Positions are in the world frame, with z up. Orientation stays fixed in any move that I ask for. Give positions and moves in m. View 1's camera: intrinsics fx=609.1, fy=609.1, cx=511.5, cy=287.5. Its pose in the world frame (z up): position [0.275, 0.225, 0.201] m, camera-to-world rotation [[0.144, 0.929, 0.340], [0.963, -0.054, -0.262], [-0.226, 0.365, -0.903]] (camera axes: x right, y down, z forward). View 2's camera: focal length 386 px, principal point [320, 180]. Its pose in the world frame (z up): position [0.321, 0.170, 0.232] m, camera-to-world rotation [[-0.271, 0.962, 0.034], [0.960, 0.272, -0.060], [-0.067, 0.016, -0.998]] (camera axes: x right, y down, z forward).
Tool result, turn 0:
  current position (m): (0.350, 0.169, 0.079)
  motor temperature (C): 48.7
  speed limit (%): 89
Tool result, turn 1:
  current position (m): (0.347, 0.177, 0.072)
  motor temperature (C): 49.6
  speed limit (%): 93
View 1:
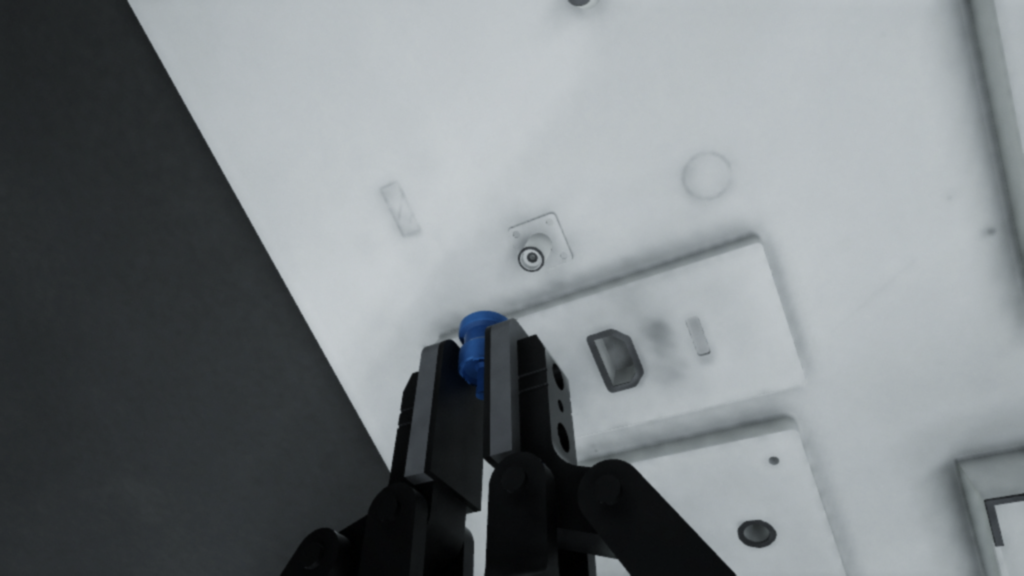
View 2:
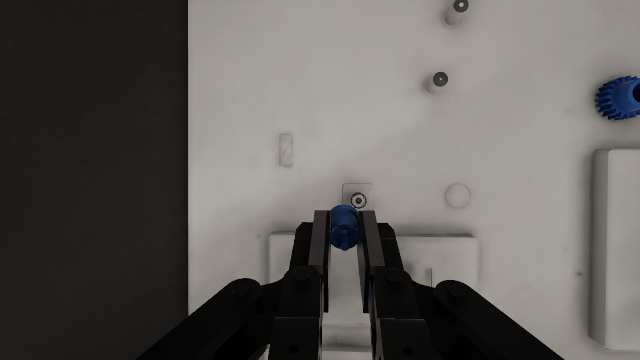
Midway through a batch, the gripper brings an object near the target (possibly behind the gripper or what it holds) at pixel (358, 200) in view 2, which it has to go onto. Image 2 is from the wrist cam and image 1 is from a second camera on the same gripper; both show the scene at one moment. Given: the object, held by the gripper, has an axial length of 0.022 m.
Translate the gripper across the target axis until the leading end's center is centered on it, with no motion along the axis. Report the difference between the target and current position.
(-0.007, 0.006, 0.000)
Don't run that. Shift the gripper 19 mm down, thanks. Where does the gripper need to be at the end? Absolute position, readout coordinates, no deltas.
(0.347, 0.177, 0.053)
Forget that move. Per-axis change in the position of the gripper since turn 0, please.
(-0.003, 0.008, -0.007)
